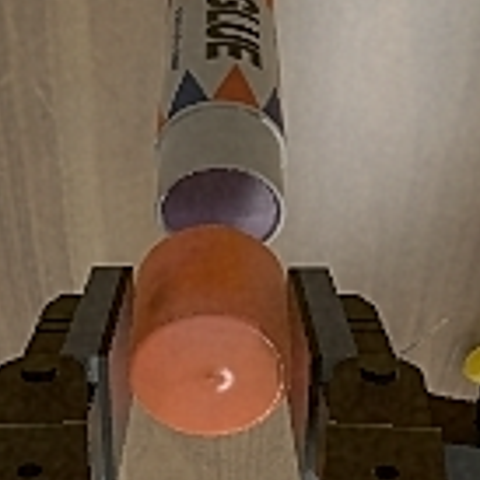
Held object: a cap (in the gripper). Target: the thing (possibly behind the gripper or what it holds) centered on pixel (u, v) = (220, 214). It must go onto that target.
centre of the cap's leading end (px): [211, 290]
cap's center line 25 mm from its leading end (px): [209, 379]
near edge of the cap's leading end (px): [211, 224]
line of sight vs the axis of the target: 43°
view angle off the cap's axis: 34°
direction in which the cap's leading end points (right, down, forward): [0.02, -0.55, 0.83]
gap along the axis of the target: 16.5 mm
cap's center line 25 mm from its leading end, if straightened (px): [209, 404]
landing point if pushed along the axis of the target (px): [212, 226]
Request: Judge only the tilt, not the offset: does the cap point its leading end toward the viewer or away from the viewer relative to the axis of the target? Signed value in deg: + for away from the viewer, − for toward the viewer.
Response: +13
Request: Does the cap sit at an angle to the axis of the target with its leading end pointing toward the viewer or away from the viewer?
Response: away
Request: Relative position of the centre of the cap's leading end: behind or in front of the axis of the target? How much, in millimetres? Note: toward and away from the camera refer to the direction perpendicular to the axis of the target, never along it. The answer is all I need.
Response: behind, 3.1 mm
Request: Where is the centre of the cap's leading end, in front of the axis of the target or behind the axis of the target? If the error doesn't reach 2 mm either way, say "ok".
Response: behind
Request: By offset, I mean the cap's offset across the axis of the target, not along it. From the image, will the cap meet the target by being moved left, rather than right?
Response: No
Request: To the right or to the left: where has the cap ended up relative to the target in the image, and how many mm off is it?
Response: To the left, 1.5 mm
